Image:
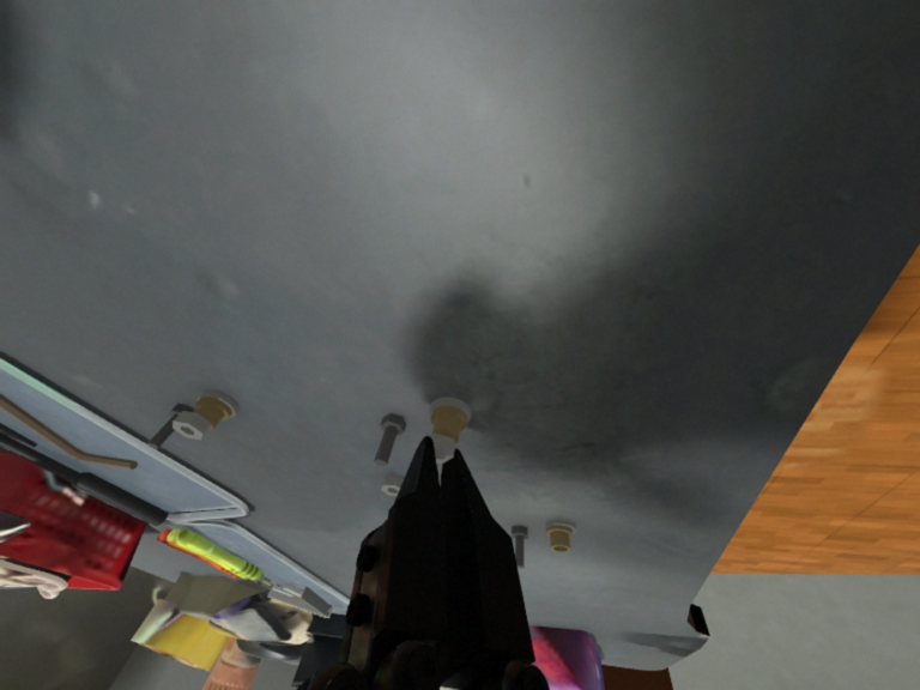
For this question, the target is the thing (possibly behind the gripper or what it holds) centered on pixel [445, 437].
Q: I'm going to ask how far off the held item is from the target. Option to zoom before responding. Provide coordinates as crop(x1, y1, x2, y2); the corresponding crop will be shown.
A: crop(380, 380, 500, 500)
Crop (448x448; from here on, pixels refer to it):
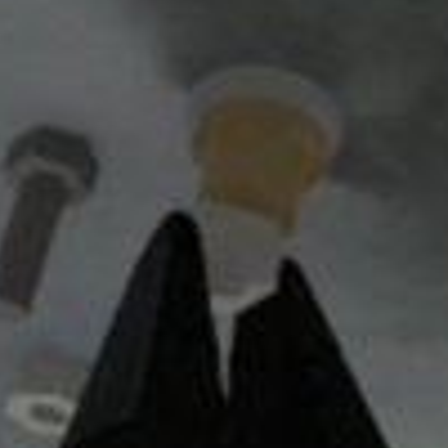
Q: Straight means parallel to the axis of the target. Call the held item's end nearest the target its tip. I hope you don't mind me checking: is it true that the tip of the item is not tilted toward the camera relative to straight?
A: No
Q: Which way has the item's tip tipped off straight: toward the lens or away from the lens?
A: Toward the lens, by 6°.
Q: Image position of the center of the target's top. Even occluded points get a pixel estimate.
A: [245, 216]
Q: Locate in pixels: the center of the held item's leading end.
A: [225, 235]
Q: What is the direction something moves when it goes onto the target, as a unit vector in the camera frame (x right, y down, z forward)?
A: [0.14, -0.65, 0.75]
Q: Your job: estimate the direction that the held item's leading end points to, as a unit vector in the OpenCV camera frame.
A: [0.14, -0.72, 0.68]
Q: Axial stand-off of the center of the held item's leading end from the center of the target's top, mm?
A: 2.5 mm
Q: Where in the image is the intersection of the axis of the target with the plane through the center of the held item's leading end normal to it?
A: [241, 238]
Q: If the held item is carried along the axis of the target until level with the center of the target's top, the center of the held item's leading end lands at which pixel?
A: [230, 212]
